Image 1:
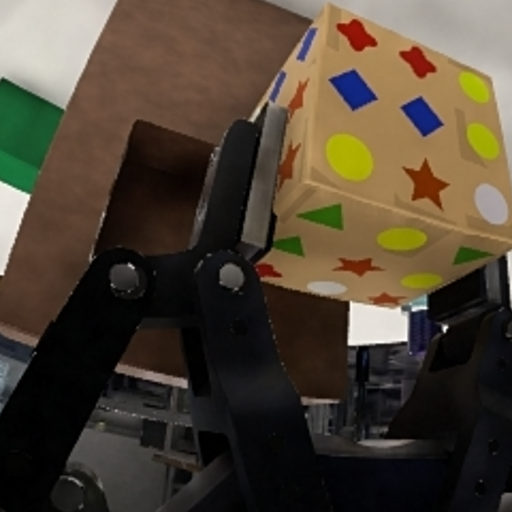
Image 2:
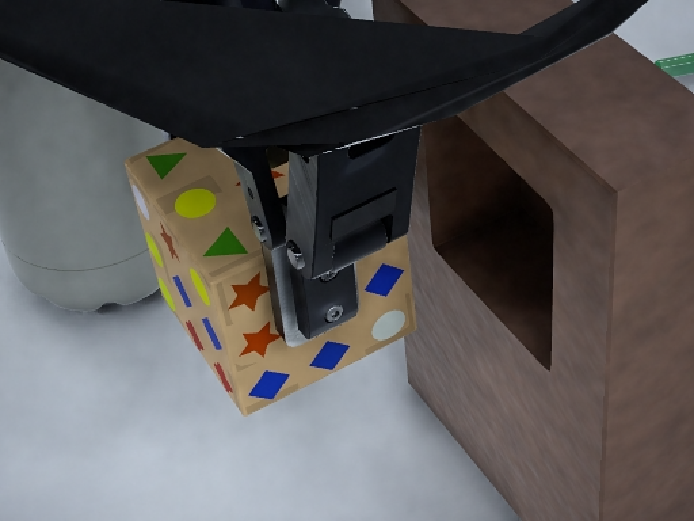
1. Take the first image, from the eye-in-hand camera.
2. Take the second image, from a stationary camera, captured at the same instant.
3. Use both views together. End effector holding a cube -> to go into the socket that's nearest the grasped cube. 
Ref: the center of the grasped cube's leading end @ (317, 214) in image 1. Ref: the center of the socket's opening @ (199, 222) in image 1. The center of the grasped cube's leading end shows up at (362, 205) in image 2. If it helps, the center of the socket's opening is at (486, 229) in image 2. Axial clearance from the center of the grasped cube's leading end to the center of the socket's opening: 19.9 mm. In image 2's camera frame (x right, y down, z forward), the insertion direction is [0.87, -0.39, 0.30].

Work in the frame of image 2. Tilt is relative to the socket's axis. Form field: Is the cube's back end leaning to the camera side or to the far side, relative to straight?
The back end leans 2° to the far side.

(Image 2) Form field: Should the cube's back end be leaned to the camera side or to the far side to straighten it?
The back end should be leaned 2° to the camera side.

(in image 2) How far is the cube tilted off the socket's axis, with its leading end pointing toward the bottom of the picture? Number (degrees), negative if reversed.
-1

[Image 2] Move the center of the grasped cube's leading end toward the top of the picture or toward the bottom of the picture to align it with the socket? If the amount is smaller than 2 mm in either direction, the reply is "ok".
Down

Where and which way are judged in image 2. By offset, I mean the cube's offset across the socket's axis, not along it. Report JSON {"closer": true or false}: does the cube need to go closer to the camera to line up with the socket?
{"closer": true}

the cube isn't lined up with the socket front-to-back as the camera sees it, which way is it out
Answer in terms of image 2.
back, away from the camera
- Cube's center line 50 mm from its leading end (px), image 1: (411, 127)
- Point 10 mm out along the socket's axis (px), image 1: (207, 211)
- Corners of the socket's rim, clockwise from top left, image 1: (133, 116), (294, 170), (278, 331), (82, 282)
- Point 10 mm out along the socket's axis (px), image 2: (453, 244)
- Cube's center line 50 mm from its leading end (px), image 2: (197, 283)
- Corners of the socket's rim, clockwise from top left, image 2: (420, 81), (553, 205), (552, 376), (432, 247)
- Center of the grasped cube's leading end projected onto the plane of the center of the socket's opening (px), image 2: (425, 178)
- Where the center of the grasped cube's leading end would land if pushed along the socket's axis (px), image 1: (291, 235)

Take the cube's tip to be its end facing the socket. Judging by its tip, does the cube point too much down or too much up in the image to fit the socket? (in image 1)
down
